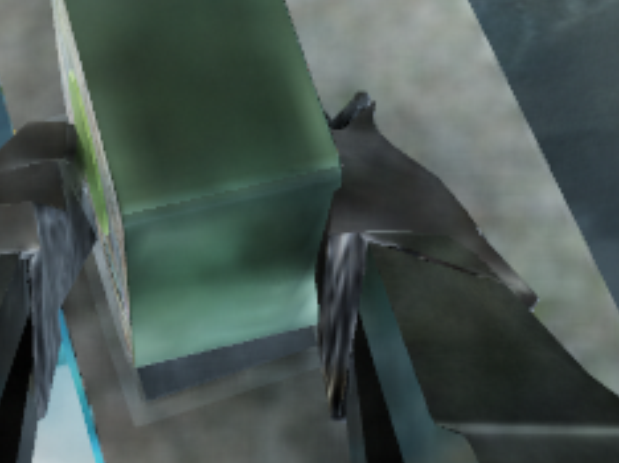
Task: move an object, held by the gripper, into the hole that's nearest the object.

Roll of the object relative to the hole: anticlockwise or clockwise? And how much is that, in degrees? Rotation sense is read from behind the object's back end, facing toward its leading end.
2.0 degrees clockwise
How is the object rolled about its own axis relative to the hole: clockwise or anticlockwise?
clockwise
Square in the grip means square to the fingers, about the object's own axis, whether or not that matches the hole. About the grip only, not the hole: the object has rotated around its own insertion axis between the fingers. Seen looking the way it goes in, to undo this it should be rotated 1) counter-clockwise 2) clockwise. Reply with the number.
2
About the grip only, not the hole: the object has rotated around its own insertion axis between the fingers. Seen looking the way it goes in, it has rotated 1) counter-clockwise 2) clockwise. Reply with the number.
1
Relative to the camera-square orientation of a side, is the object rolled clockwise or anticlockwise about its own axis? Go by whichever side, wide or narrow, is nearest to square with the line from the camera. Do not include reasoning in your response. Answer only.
anticlockwise
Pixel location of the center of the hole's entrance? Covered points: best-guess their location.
(188,231)
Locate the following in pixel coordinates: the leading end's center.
(185,209)
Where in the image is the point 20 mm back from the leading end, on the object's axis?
(185,123)
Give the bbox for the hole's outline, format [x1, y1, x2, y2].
[58, 76, 332, 404]
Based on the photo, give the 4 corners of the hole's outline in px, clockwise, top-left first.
(58,133), (233,76), (332,340), (138,404)
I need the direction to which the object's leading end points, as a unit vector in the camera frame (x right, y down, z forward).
[0.01, 0.52, 0.86]
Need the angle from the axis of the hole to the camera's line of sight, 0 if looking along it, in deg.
27.8
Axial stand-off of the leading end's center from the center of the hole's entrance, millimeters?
5 mm
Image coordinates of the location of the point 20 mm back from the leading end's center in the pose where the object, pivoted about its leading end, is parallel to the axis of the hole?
(161,124)
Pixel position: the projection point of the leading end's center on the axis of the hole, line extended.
(182,212)
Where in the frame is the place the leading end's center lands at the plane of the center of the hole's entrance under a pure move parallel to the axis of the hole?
(191,229)
